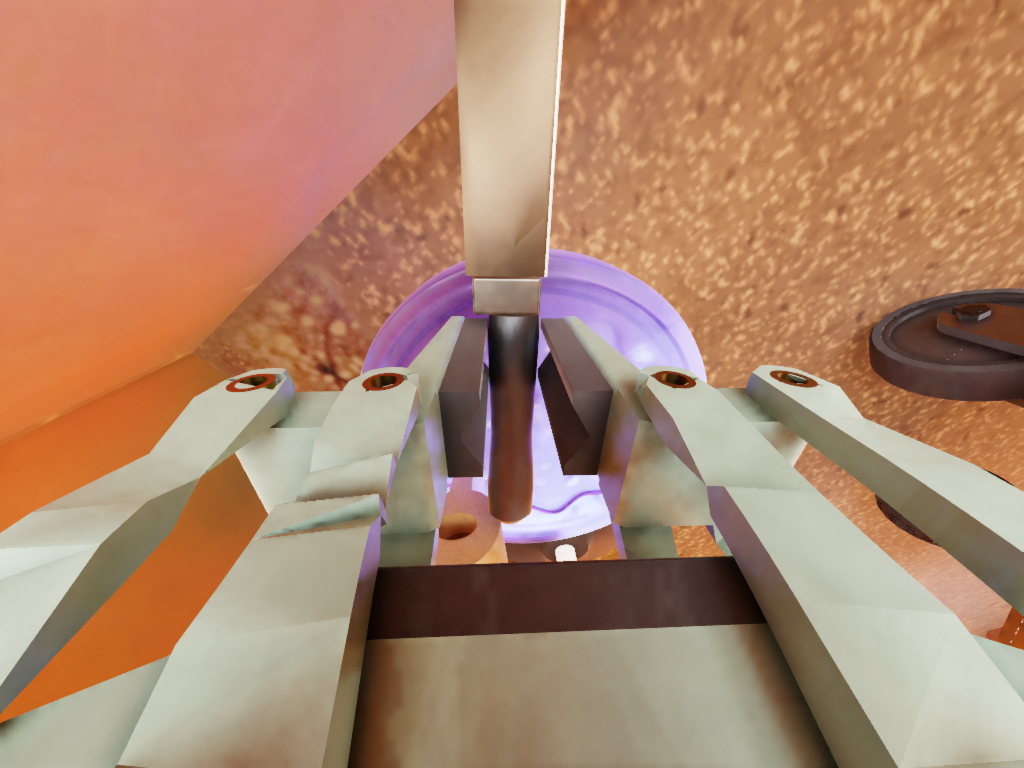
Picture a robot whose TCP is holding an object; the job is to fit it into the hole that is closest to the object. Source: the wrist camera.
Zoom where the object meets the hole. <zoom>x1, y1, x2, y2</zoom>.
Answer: <zoom>380, 410, 620, 650</zoom>
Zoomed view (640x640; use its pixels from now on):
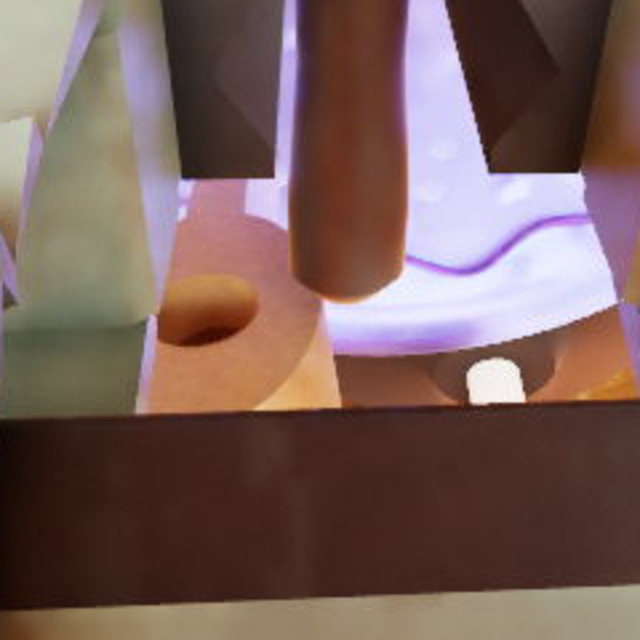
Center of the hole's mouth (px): (201, 308)
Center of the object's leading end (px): (346, 289)
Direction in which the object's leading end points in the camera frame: [-0.02, 0.89, 0.46]
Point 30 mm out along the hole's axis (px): (165, 187)
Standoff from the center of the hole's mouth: 3 mm
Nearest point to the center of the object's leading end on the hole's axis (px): (198, 299)
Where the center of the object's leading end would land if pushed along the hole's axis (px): (347, 299)
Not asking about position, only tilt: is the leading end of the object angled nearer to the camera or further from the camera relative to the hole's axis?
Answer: Nearer
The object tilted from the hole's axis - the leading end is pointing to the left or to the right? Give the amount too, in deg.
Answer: 6.4° left
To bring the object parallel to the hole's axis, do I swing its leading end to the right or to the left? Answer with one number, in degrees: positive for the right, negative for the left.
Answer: 6.4
